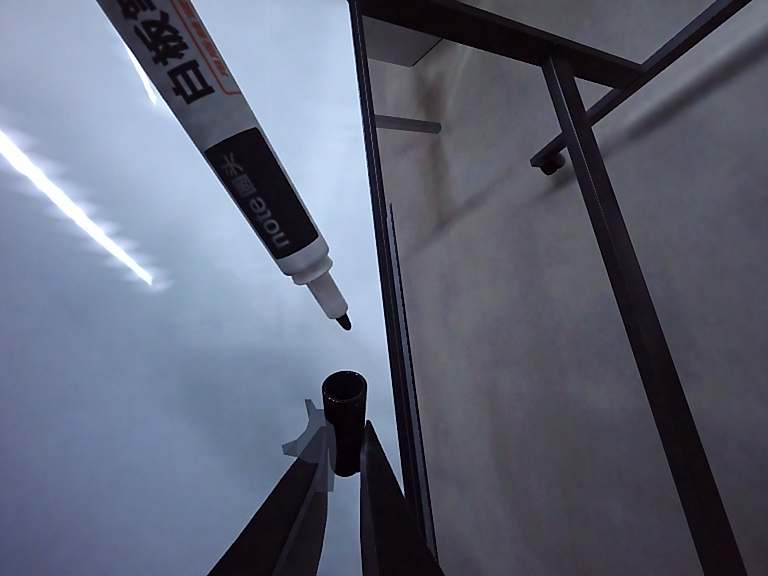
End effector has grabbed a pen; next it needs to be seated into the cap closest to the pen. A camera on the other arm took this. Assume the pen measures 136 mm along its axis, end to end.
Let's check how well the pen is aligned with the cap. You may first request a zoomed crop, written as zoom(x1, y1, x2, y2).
zoom(220, 190, 450, 420)
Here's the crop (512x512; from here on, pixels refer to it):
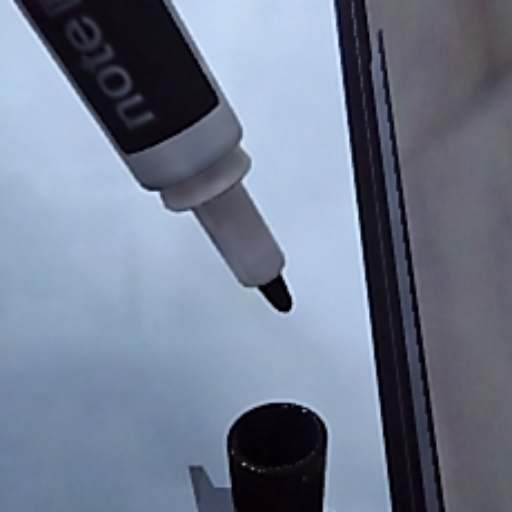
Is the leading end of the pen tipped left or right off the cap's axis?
Right
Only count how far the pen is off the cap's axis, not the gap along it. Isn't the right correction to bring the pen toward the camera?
Yes
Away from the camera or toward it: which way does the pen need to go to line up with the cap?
toward
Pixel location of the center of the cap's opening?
(277, 434)
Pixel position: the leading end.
(288, 310)
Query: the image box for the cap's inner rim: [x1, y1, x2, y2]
[235, 407, 319, 466]
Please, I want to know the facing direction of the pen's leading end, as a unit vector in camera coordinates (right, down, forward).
[0.40, 0.80, 0.45]
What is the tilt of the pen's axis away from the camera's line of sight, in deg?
60 deg
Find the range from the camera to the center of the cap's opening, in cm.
10.1 cm
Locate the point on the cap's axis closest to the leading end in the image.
(277, 350)
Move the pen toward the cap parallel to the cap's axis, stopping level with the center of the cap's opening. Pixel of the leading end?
(288, 390)
